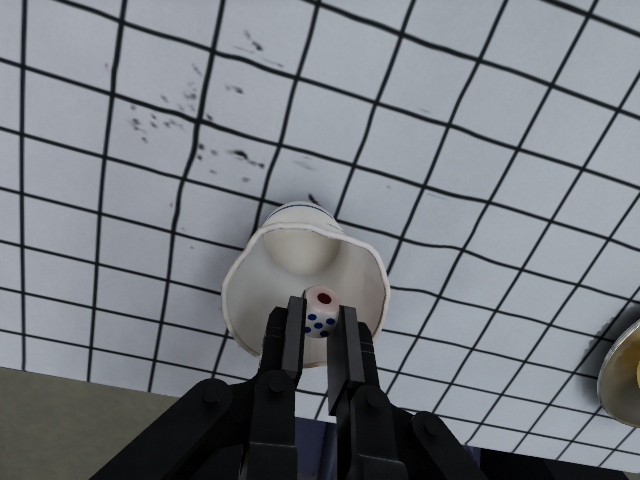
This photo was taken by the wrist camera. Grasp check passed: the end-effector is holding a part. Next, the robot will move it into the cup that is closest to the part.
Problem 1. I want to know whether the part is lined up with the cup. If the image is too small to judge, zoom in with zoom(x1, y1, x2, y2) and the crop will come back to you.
zoom(150, 130, 480, 460)
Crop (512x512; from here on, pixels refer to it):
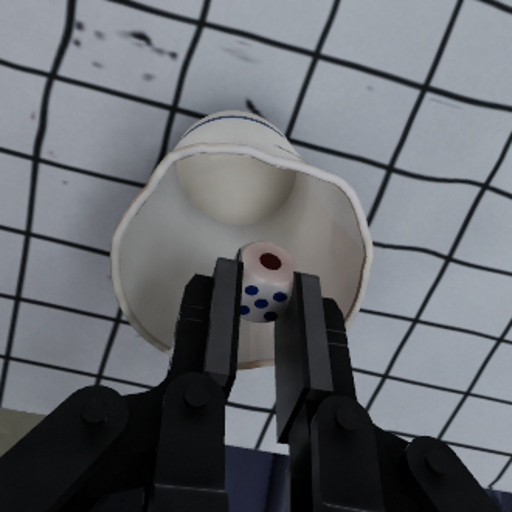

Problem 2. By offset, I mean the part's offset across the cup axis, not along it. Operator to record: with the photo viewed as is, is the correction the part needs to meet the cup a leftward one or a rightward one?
Leftward

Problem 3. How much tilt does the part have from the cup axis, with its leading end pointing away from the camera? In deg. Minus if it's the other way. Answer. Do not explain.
-10

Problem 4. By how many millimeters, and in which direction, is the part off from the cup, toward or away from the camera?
3.6 mm toward the camera

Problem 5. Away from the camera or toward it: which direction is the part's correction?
Away from the camera.

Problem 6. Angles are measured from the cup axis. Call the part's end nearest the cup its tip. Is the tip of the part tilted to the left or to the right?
The tip is tilted to the right.

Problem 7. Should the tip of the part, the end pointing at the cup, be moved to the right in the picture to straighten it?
No
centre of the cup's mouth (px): [247, 267]
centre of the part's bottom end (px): [261, 261]
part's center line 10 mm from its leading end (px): [261, 287]
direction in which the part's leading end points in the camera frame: [0.01, -0.56, 0.83]
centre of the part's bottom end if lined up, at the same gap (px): [247, 272]
